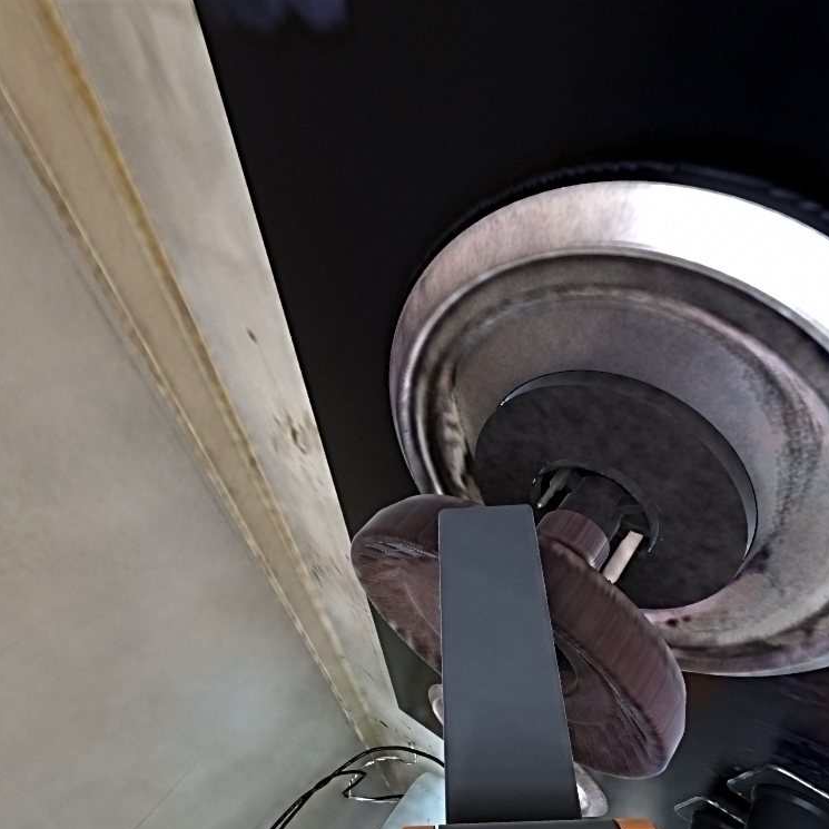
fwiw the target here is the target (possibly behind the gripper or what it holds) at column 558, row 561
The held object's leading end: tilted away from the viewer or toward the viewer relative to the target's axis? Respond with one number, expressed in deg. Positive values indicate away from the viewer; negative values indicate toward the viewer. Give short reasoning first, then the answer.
Leading end at (517, 620)
10 mm back along its center line: (501, 642)
If it were straight, that would be at (502, 642)
The difference has a component of 0.9 px away from the viewer
At about 1.17 px/mm, that's 0.9 / 1.17 = 0.8 mm
Its tail end leans asin(0.8 / 10) = 5° that way, so its leading end points toward the viewer
Answer: -5
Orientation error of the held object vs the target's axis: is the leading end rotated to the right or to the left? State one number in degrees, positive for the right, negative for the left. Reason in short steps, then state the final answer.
Leading end at (517, 620)
10 mm back along its center line: (501, 642)
If it were straight, that would be at (502, 642)
The difference has a component of 0.7 px to the left
At about 2.98 px/mm, that's 0.7 / 2.98 = 0.2 mm
Its tail end leans asin(0.2 / 10) = 1° that way, so its leading end points to the right
Answer: 1
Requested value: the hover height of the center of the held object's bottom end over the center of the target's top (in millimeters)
30.1 mm
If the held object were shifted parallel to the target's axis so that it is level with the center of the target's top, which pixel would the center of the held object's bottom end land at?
(558, 561)
